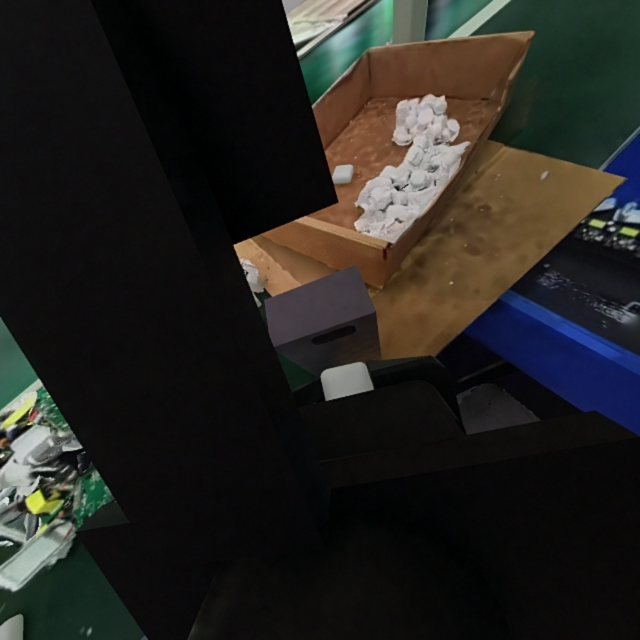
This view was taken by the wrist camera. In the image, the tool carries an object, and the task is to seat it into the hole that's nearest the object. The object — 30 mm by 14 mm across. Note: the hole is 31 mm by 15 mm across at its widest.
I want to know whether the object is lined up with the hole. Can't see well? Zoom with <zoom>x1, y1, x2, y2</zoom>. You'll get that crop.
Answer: <zoom>290, 310, 400, 420</zoom>
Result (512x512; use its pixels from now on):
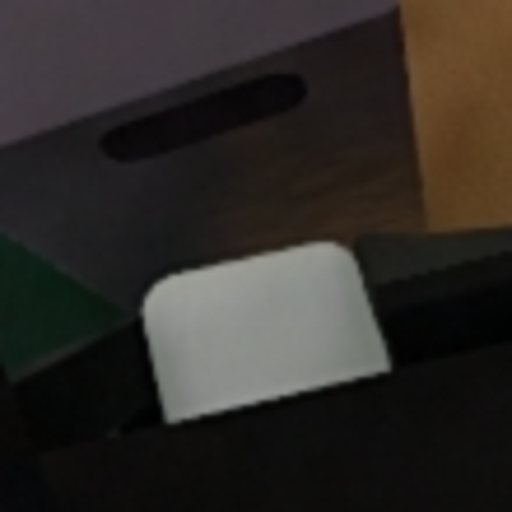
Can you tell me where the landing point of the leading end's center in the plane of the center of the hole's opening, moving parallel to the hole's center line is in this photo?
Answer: (200, 125)
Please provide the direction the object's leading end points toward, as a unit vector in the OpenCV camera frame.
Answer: [-0.24, -0.86, 0.45]
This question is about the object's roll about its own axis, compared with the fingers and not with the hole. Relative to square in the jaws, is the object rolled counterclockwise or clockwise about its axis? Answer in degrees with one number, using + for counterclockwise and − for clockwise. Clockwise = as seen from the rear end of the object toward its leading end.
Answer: -21
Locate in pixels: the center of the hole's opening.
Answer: (203, 119)
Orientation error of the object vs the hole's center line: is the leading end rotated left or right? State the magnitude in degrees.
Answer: 0°
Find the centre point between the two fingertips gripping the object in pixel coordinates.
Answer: (267, 318)
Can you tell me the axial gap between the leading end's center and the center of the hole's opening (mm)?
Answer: 21.4 mm
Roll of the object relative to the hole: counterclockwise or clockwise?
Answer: clockwise
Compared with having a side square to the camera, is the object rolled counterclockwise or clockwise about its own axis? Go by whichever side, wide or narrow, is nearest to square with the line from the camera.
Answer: clockwise
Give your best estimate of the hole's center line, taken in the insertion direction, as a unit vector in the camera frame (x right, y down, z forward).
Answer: [-0.23, -0.85, 0.47]
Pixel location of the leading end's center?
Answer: (241, 263)
